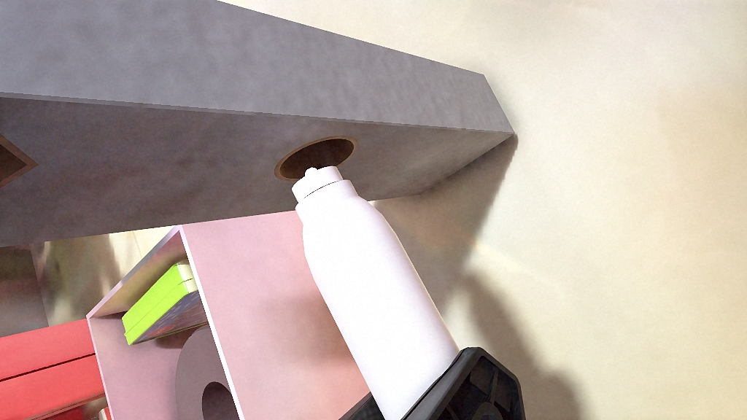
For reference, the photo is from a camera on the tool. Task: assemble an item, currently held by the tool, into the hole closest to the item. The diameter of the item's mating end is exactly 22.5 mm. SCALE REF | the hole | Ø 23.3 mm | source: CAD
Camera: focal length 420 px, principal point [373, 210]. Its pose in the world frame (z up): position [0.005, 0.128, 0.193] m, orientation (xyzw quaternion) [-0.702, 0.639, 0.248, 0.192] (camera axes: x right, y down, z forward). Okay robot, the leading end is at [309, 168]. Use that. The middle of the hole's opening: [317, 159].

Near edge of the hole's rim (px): [311, 144]
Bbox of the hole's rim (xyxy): [279, 138, 353, 178]
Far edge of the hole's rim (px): [322, 172]
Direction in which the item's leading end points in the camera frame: [-0.47, -0.87, 0.15]
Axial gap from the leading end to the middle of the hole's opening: 8 mm
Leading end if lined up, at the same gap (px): [326, 183]
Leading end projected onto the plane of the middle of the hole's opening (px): [298, 142]
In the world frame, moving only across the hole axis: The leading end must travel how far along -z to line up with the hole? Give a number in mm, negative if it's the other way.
14
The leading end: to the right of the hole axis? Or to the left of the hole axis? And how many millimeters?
Left, 3 mm
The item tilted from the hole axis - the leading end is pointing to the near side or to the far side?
Near side
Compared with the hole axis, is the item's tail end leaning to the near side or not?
No
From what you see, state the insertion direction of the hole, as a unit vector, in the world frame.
[0.84, 0.54, 0.00]
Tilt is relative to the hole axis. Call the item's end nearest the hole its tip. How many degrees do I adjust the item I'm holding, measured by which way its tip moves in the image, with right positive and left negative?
6°
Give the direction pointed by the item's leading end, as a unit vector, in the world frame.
[0.82, 0.56, 0.12]
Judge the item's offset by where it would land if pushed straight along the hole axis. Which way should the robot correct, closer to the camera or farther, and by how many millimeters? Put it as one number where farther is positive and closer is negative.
+16 mm
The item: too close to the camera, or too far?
Too close
